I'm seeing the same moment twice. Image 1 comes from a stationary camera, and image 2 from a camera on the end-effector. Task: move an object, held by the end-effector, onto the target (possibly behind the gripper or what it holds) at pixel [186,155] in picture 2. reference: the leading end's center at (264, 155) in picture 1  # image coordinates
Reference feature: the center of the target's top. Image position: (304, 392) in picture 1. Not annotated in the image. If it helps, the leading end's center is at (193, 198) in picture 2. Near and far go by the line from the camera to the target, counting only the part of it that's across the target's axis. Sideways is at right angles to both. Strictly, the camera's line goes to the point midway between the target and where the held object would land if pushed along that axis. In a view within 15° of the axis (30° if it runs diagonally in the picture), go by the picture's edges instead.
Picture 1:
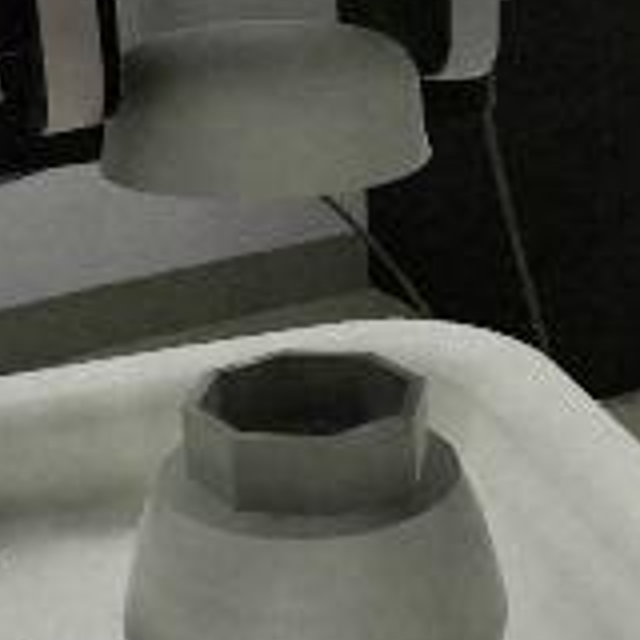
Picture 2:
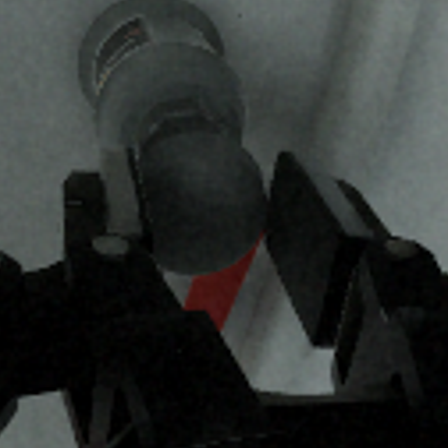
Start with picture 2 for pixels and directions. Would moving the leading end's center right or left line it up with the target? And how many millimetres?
Right, 1.7 mm
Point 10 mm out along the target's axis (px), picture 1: (299, 294)
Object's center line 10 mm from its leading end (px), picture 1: (258, 47)
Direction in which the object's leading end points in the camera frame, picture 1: [0.07, 0.87, 0.50]
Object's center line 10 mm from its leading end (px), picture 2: (201, 222)
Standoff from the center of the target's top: 23.5 mm
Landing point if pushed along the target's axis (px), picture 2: (176, 151)
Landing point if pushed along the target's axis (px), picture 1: (280, 394)
